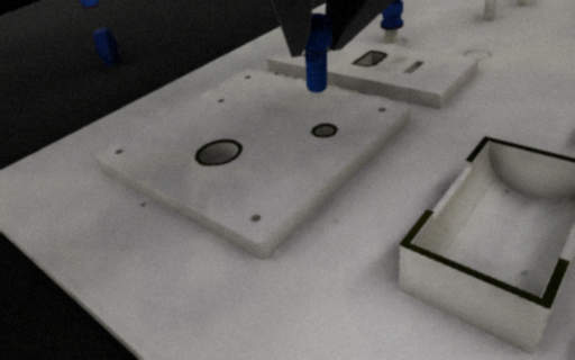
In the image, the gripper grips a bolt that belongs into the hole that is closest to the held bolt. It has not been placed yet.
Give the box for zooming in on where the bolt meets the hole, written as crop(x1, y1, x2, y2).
crop(240, 10, 470, 240)
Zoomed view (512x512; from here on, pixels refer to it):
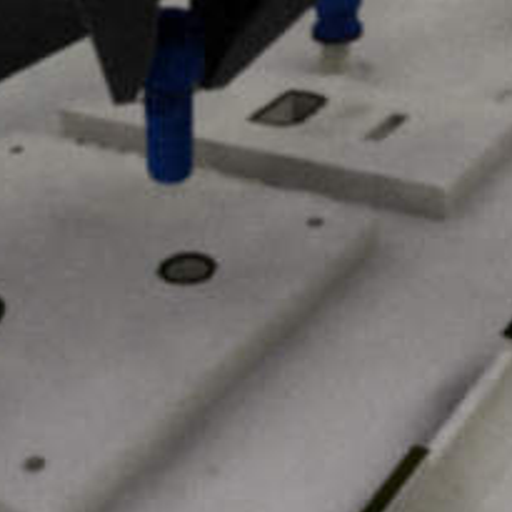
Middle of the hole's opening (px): (187, 268)
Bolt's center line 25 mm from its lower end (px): (165, 46)
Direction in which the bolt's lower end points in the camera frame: [0.08, 0.65, 0.75]
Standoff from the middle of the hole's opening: 26.5 mm
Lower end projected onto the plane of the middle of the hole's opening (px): (180, 293)

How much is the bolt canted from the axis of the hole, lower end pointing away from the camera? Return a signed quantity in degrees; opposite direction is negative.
12

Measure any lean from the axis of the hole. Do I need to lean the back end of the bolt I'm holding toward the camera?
No.

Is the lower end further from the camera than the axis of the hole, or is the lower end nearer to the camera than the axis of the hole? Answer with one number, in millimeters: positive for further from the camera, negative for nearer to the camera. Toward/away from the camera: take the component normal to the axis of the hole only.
-9.2

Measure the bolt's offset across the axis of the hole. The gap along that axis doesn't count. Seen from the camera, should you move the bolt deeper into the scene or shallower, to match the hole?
Deeper

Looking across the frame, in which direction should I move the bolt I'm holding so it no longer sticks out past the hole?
To the right.

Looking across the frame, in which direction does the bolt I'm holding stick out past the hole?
To the left.
